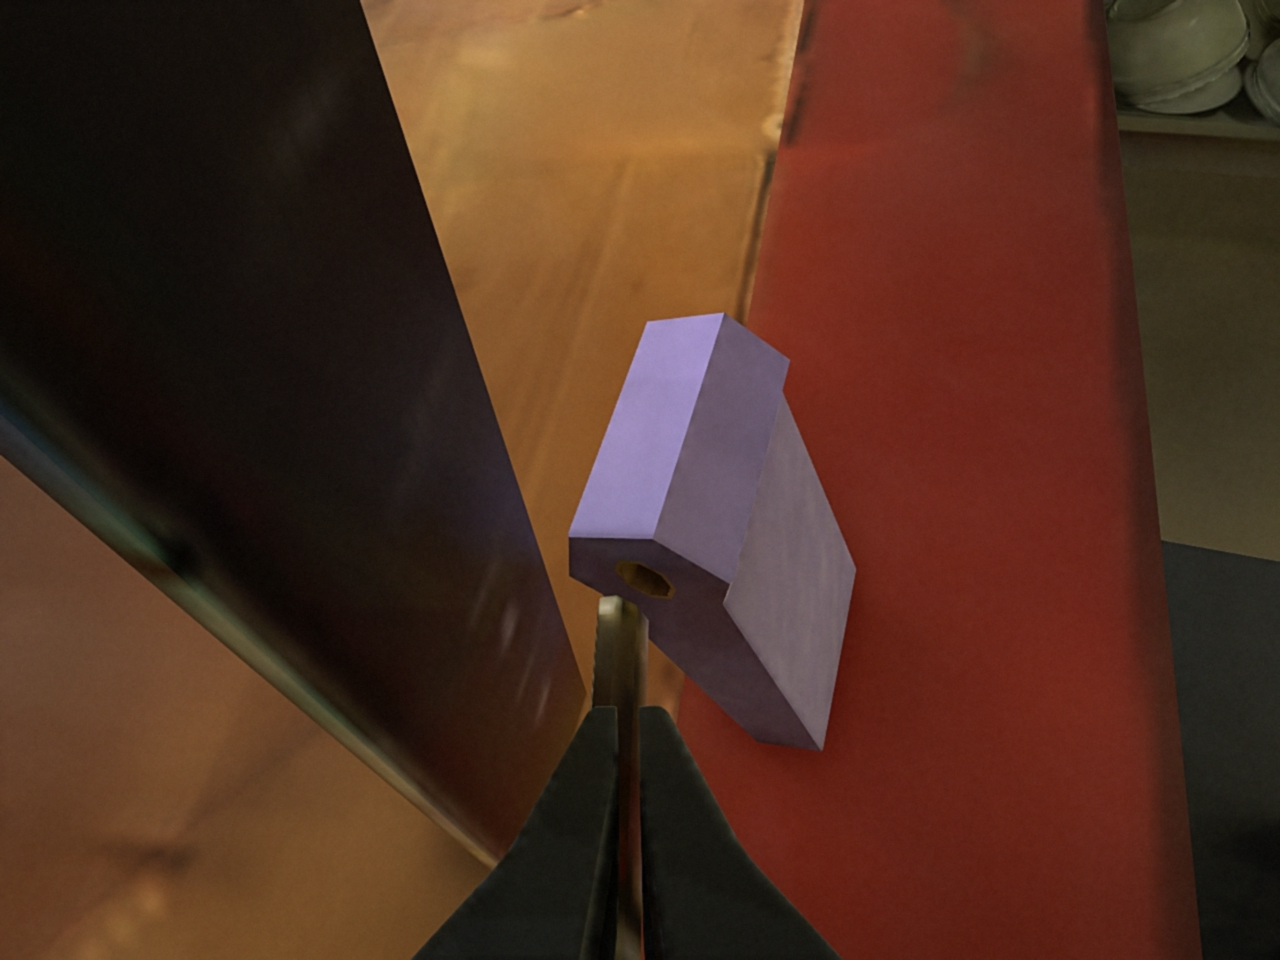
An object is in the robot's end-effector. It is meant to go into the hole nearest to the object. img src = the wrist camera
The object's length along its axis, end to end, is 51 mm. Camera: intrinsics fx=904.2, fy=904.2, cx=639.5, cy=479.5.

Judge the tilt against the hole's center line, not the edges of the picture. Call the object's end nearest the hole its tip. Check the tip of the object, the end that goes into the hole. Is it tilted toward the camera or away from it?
Away from it
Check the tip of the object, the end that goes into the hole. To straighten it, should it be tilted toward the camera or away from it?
Toward the camera
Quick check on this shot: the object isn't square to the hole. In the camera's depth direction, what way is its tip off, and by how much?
Away from the camera, 17.8°
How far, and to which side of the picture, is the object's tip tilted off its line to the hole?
12.0° to the left
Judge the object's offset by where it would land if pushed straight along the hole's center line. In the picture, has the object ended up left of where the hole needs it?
Yes
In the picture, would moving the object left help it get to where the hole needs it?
No
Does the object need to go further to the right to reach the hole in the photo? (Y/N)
Y
